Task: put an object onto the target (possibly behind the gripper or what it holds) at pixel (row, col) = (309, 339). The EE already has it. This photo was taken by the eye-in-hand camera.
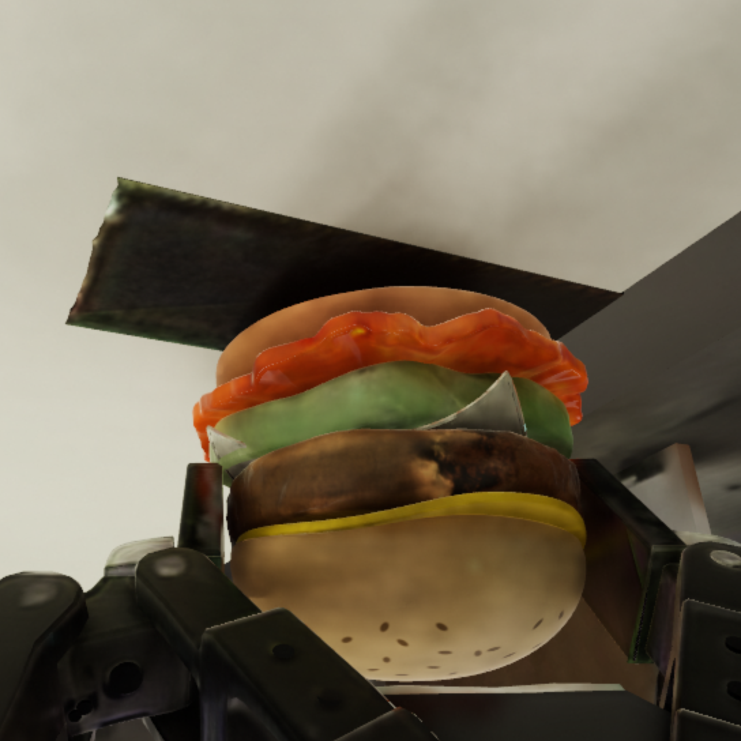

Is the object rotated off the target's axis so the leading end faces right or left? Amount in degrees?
1° right

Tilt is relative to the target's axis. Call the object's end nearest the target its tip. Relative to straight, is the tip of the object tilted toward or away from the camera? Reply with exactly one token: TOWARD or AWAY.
TOWARD

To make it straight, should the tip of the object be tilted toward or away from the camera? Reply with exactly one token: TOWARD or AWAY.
AWAY

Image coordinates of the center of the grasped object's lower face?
(374, 361)

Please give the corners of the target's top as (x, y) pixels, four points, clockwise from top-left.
(116, 176), (624, 293), (484, 396), (64, 324)

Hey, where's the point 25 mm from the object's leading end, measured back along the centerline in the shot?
(386, 473)

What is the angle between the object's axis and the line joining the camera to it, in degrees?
66

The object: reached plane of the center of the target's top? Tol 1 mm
No

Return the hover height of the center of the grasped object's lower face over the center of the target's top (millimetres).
14

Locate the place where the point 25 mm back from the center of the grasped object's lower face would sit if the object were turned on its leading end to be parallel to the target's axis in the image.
(387, 469)

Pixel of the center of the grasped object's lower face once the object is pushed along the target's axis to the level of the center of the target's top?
(367, 305)

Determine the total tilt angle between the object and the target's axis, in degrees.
6
